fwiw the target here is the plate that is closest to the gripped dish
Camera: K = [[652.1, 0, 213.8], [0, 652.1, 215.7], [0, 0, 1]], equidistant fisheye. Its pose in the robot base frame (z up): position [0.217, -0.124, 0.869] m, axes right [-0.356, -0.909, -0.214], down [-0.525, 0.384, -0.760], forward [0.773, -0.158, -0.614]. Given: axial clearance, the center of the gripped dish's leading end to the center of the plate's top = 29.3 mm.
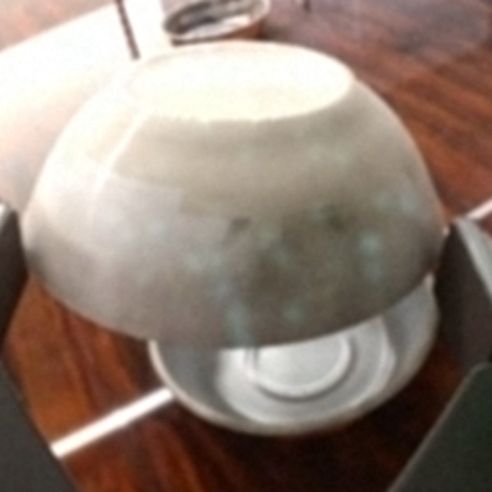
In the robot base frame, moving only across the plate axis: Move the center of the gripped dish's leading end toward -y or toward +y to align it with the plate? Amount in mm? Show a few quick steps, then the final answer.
Move to the right ≈ 7.7 mm, along [-0.27, -0.96, 0.00]
Move further from the camera ≈ -7.8 mm, along [0.96, -0.27, 0.00]
y: 7.7 × -0.96 + -7.8 × -0.27 = -5.3 mm
Final answer: 5.3 mm -y
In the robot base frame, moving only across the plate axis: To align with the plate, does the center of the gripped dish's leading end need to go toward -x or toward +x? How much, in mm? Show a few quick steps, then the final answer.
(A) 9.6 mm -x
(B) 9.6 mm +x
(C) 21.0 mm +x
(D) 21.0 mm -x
Move to the right ≈ 7.7 mm, along [-0.27, -0.96, 0.00]
Move further from the camera ≈ -7.8 mm, along [0.96, -0.27, 0.00]
x: 7.7 × -0.27 + -7.8 × 0.96 = -9.6 mm
Final answer: A
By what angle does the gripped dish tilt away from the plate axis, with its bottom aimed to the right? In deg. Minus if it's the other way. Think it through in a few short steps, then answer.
Bottom at [235, 204]
30 mm back along its center line: [235, 84]
If it were straight, that would be at [207, 94]
The difference has a component of 29.7 px to the right
At about 4.7 px/mm, that's 29.7 / 4.7 = 6.3 mm
Its top leans asin(6.3 / 30) = 12° that way, so its bottom points to the left
Final answer: -12
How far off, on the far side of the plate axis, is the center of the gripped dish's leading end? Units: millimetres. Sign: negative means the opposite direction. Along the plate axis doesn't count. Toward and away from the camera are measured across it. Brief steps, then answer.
Bottom at [235, 204], plate at [289, 304]
Gap along the axis ≈ 29.3 mm
Pushed straight on, it lands at [256, 289]
Its miss has a component of 21.4 px further from the camera
Scale that way ≈ 2.75 px/mm
Offset = 21.4 / 2.75 = 7.8 mm
Final answer: 7.8
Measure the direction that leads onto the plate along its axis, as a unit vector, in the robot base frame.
[0.00, 0.00, -1.00]
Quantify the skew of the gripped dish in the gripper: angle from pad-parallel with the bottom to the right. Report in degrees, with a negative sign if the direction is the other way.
2
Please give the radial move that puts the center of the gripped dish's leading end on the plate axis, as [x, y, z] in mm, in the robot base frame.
[-9.6, -5.2, 0.0]
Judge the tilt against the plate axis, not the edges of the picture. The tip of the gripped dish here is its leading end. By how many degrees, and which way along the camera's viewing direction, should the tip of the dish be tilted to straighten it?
6° away from the camera
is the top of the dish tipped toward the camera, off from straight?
no
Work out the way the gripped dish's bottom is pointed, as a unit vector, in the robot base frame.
[-0.05, 0.23, -0.97]
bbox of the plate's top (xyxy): [146, 208, 440, 431]
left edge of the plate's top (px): [145, 335]
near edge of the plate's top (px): [320, 428]
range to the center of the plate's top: 16.8 cm
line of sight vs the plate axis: 43°
